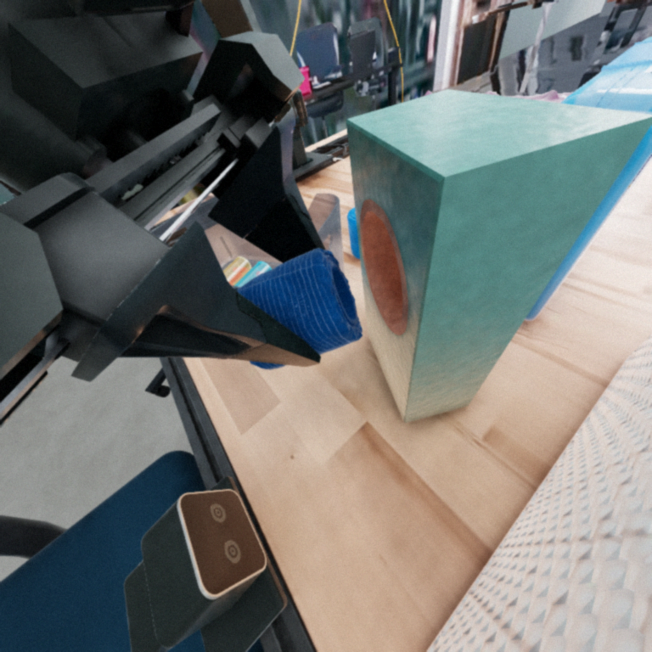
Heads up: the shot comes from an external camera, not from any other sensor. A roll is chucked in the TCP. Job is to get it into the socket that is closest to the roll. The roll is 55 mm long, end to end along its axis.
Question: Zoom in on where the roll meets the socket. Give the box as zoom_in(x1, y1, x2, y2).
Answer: zoom_in(230, 140, 470, 380)
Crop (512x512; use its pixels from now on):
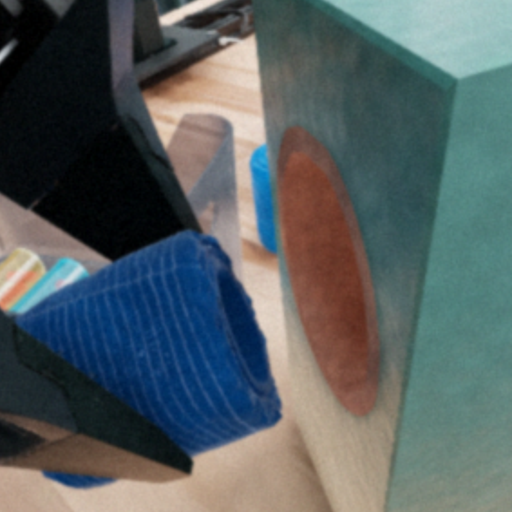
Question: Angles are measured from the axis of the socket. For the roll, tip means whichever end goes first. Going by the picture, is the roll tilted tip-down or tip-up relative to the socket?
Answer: tip-up
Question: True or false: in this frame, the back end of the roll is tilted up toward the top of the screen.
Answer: False
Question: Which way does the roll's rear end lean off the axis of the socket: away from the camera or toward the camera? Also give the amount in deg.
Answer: 16° away
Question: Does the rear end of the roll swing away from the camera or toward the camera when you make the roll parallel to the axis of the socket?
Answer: toward
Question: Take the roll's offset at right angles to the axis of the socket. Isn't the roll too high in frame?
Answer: No
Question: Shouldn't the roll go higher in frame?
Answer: Yes
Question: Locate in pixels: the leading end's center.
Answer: (246, 322)
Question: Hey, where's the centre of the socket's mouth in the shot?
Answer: (319, 278)
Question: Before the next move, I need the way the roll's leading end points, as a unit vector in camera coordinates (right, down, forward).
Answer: [0.89, -0.32, -0.31]
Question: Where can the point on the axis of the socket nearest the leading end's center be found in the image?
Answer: (240, 301)
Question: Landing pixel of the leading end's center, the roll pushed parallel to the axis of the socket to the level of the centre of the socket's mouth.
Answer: (325, 300)
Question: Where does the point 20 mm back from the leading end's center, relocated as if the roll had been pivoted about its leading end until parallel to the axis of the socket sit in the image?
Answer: (162, 346)
